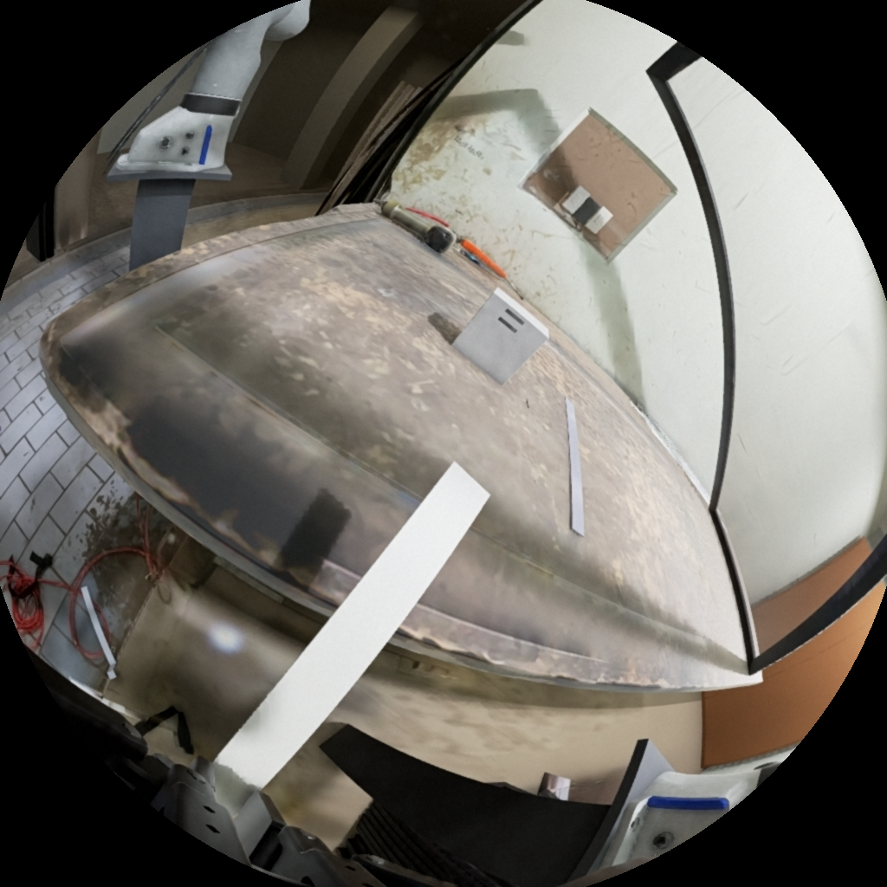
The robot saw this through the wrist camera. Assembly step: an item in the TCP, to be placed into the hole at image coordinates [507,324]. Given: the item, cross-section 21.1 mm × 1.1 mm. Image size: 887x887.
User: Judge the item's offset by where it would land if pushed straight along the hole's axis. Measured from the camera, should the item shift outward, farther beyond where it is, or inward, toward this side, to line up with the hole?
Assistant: Outward
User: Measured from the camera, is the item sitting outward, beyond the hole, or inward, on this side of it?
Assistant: Inward
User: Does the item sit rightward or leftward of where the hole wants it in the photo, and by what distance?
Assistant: Rightward, 9 mm
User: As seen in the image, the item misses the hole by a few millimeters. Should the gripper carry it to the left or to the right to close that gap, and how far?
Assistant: To the left, 9 mm
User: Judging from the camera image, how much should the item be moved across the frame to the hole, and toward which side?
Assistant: 9 mm toward the left
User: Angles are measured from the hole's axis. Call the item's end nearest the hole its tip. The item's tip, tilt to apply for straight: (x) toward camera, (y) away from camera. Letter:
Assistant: y
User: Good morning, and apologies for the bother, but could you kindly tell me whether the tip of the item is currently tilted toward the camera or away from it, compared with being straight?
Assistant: Toward
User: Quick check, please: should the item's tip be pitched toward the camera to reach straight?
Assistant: No
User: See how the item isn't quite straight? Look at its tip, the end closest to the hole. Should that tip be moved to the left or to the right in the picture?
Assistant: Left
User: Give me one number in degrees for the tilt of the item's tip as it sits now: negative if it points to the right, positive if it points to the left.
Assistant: -15°
